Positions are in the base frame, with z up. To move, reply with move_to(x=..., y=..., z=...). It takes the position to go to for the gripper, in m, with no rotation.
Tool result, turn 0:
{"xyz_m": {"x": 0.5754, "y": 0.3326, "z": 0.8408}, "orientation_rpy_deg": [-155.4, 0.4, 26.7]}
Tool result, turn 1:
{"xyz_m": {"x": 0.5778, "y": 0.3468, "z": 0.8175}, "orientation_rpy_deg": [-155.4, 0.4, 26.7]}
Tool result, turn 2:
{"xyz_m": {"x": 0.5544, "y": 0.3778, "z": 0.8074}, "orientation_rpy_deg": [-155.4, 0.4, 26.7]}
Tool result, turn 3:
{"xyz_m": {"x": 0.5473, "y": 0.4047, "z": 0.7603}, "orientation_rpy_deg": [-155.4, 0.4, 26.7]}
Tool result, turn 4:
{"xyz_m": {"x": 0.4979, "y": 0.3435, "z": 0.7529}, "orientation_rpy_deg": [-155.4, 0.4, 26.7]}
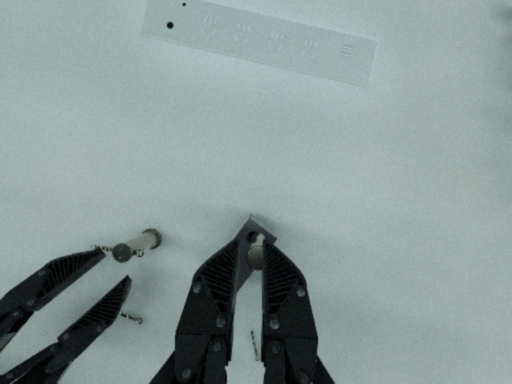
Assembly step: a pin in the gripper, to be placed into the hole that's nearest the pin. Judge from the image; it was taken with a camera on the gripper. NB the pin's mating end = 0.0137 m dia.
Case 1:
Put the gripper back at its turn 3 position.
move_to(x=0.5473, y=0.4047, z=0.7603)
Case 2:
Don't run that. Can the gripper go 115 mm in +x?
move_to(x=0.6129, y=0.3435, z=0.7529)
